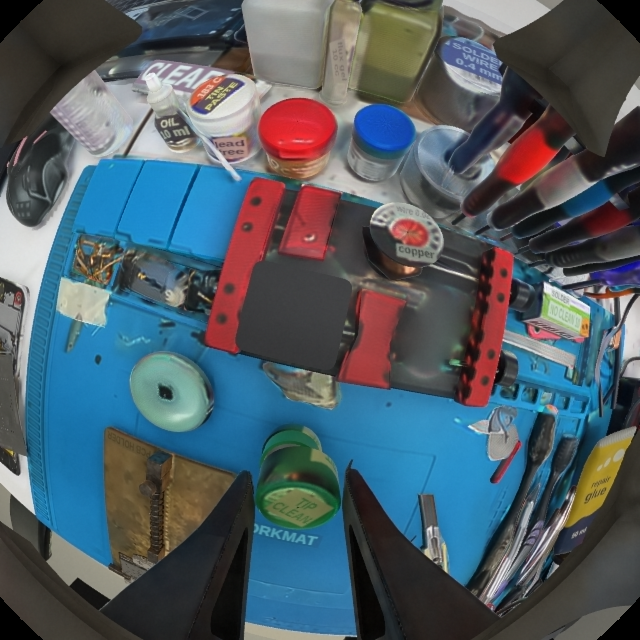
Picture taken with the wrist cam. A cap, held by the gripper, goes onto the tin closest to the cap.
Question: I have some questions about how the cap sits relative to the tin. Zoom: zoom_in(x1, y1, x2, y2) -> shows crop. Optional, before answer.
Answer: zoom_in(250, 390, 380, 520)
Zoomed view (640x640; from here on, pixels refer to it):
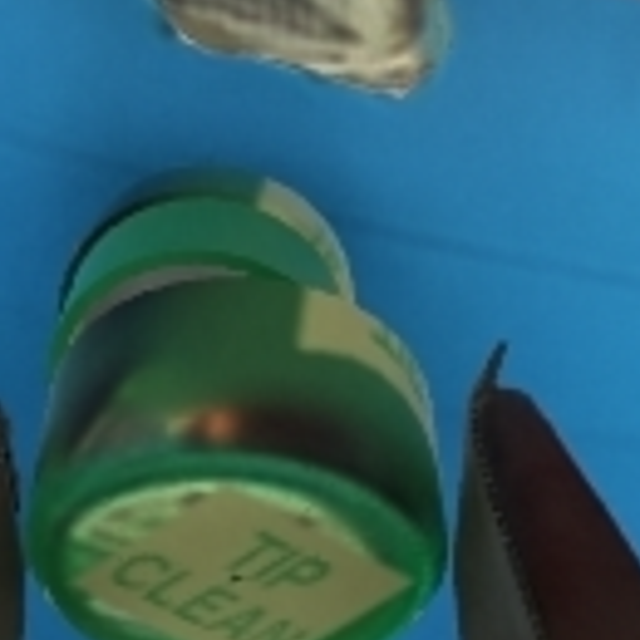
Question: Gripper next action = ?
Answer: Tilt the cap's tail end 16 degrees nearer to the camera, pivoting on its leading end. Shift the cap 3.5 mm to the left and 2.3 mm further from the camera. Then guide it straight on.
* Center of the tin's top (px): (199,388)
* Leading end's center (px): (239,421)
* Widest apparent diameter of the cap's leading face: 380 px
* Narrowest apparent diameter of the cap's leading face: 266 px
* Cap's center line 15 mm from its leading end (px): (236,559)
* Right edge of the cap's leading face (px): (429,431)
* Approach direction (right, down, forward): [-0.04, 0.06, 1.00]
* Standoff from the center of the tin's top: 10.1 mm
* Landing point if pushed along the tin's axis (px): (242,369)
